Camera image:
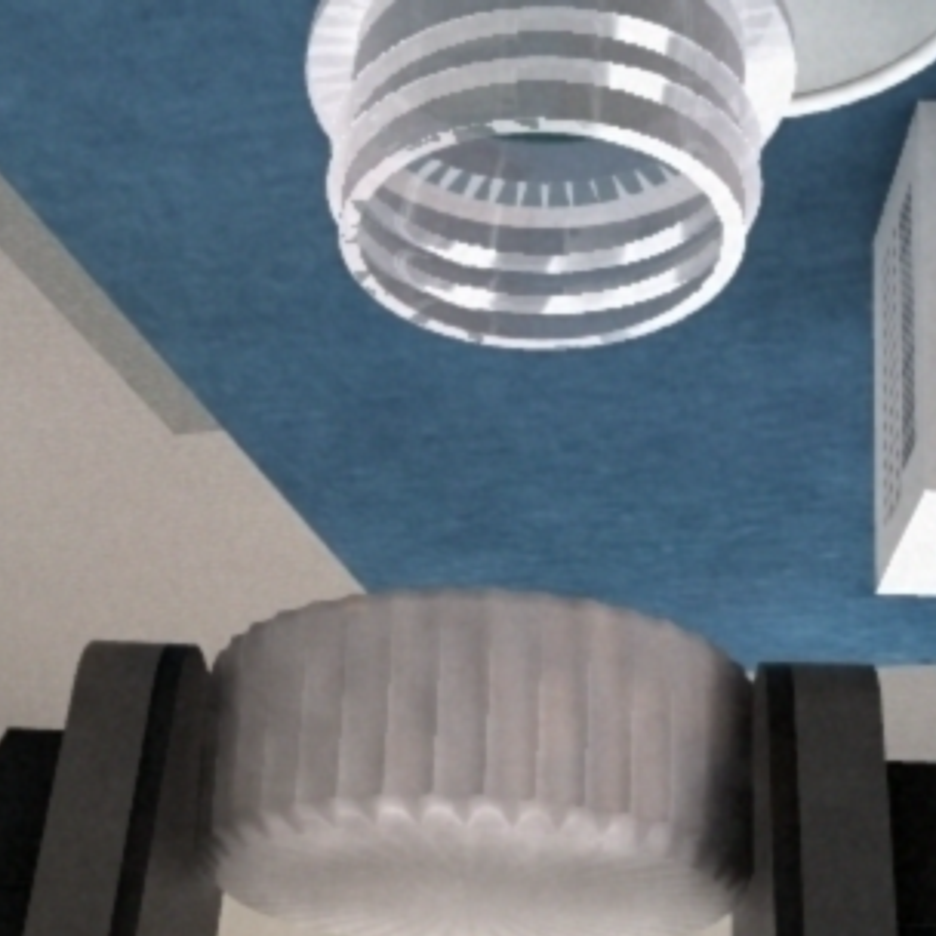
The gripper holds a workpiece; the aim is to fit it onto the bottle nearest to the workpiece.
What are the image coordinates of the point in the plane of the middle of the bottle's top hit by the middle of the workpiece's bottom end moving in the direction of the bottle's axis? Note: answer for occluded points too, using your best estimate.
(510, 227)

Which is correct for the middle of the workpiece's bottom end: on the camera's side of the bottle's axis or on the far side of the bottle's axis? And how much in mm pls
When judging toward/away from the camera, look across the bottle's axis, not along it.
camera's side, 2.4 mm

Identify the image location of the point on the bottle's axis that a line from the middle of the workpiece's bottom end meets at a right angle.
(512, 709)

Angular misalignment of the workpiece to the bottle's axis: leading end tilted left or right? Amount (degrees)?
left, 1°

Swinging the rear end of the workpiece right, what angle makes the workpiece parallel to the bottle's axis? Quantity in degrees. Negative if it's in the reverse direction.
-1

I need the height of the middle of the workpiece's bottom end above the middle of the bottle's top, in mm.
36.6 mm

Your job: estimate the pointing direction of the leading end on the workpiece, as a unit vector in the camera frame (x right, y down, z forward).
[0.07, -0.94, 0.32]

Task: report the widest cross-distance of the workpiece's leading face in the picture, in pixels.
552 px

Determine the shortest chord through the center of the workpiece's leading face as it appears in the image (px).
193 px

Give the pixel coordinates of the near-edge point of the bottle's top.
(548, 117)

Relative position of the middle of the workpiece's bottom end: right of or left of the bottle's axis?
left

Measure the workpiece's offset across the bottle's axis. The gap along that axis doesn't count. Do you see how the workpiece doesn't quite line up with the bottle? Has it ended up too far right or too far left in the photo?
It's ended up too far left.

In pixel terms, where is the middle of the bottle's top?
(538, 247)

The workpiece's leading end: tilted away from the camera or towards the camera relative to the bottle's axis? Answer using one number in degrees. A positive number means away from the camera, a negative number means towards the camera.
1

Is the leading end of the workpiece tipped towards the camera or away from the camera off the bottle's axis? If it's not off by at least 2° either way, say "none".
none

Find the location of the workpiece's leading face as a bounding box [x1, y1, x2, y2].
[208, 583, 760, 779]

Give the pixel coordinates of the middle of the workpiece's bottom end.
(480, 696)
